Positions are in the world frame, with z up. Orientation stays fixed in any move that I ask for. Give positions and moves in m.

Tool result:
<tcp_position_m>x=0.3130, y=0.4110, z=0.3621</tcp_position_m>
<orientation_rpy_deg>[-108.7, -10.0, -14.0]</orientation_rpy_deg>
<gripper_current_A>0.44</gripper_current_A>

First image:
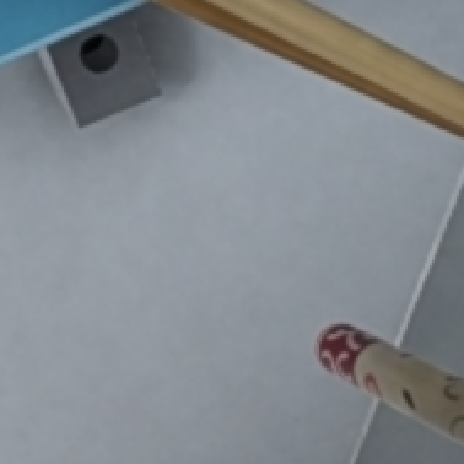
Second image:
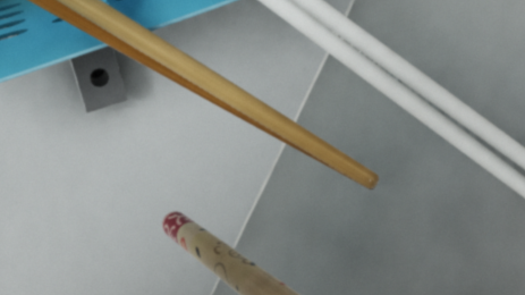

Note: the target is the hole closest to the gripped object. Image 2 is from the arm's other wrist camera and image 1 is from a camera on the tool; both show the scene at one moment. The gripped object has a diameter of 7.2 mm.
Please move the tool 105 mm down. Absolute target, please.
x=0.3130, y=0.4110, z=0.2571
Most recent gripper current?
0.44 A
